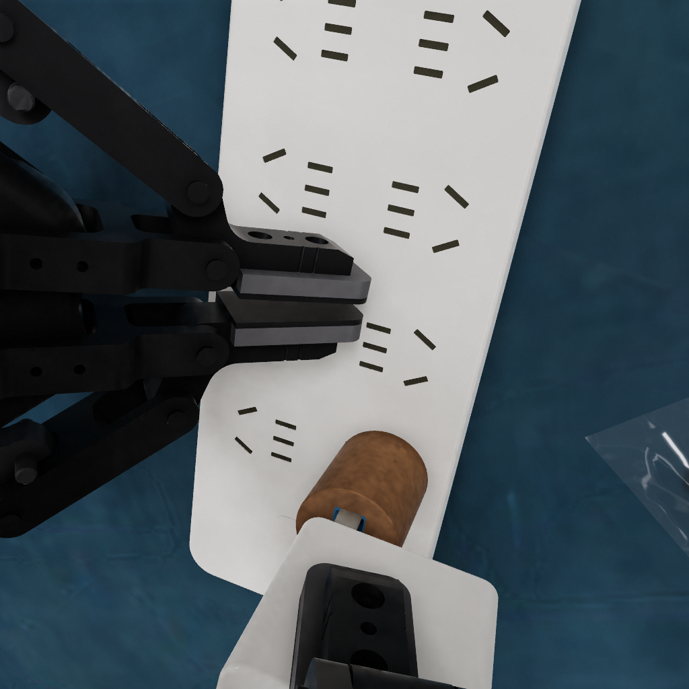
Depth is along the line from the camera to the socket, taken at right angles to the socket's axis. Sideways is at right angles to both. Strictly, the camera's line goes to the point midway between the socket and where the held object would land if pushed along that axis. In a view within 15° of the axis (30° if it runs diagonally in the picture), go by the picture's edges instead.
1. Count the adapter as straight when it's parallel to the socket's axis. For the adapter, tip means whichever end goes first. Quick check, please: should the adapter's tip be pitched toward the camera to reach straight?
Yes

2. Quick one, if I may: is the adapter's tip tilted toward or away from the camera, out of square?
Away

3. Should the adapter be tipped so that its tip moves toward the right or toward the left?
Its tip should move toward the right.

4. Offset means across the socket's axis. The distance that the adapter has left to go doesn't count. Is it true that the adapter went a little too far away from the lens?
No

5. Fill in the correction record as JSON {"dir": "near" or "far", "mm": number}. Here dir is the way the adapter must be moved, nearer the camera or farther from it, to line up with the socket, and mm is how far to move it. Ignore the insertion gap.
{"dir": "far", "mm": 4.4}

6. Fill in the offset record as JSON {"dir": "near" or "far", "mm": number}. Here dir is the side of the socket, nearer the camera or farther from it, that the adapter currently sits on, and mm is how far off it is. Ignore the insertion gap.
{"dir": "near", "mm": 4.4}

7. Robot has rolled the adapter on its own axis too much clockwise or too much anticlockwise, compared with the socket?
clockwise
